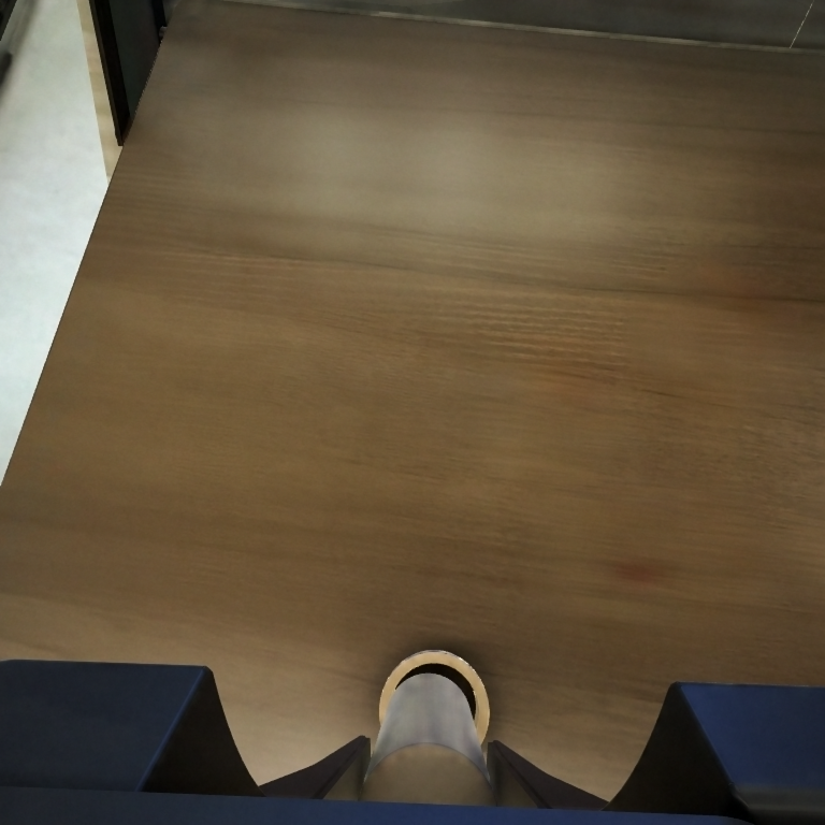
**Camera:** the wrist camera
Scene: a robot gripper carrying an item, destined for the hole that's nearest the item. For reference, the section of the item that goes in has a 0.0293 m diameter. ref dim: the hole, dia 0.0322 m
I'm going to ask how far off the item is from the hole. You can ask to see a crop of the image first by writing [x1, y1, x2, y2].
[330, 590, 560, 820]
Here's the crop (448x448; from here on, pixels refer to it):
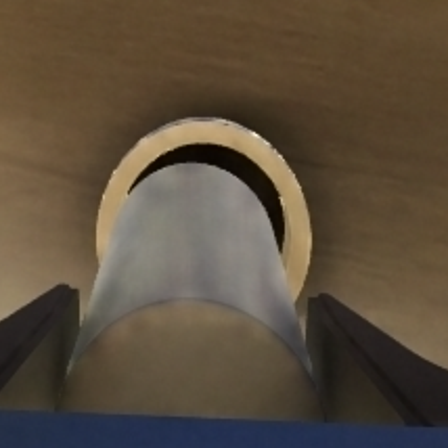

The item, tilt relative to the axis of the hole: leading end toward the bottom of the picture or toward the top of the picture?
Up

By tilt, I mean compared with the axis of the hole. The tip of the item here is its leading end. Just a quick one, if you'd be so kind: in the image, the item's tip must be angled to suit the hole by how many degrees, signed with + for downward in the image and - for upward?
+4°

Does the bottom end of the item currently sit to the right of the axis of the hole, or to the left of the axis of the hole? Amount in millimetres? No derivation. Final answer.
Left, 2 mm
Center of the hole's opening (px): (203, 236)
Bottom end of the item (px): (192, 251)
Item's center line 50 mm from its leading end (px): (192, 340)
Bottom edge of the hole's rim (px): (204, 334)
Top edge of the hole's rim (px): (202, 142)
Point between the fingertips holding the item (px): (183, 318)
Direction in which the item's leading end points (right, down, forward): [0.03, 0.25, 0.97]
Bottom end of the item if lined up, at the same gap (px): (204, 248)
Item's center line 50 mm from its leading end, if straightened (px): (192, 310)
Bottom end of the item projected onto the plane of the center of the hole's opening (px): (192, 238)
